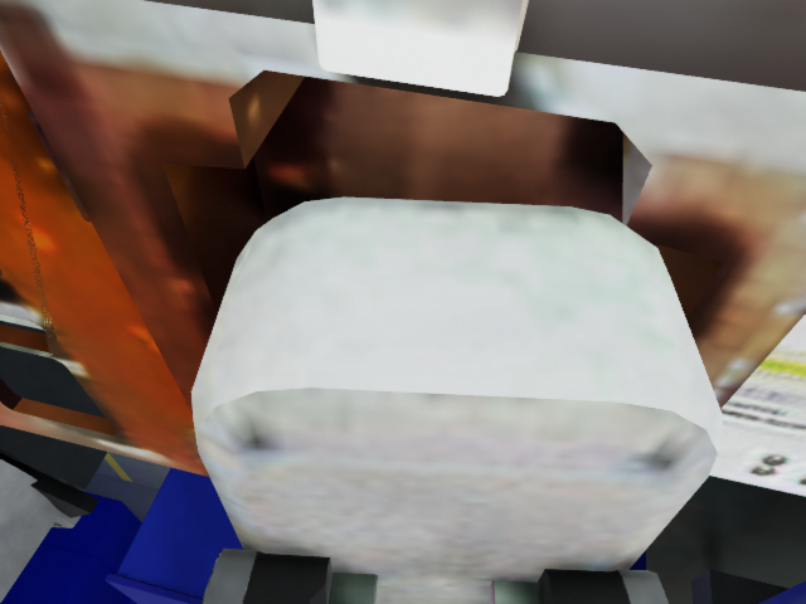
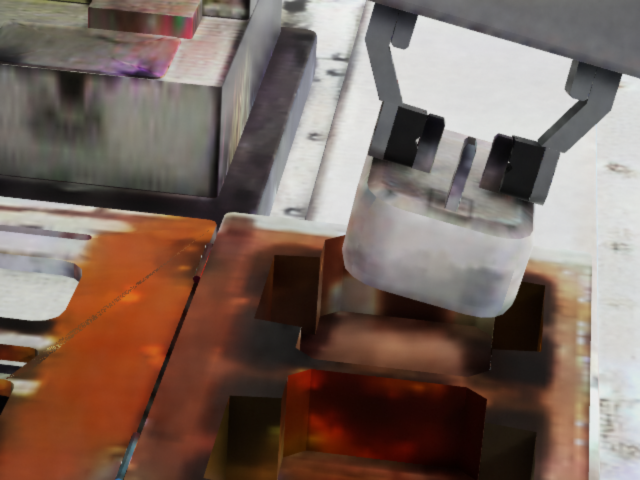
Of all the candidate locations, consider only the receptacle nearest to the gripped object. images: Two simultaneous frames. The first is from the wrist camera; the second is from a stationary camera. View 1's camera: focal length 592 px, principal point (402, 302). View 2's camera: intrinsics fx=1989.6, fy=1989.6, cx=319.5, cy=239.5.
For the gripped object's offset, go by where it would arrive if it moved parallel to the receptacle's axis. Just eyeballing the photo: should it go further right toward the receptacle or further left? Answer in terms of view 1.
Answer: It should go further left.
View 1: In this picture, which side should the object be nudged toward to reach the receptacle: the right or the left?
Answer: It should be nudged toward the left.
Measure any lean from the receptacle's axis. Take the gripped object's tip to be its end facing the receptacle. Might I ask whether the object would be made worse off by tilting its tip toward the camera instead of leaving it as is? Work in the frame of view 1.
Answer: No
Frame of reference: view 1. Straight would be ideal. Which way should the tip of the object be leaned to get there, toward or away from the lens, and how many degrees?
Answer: Toward the lens, 5.0°
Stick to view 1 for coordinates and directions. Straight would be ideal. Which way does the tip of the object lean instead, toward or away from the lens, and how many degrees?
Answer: Away from the lens, 5.0°
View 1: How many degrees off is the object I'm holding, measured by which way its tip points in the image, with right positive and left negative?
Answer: -10.6°
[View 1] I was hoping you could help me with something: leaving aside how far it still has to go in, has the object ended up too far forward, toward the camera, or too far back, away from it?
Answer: forward
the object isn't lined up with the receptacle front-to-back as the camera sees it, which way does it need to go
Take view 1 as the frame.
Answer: back, away from the camera
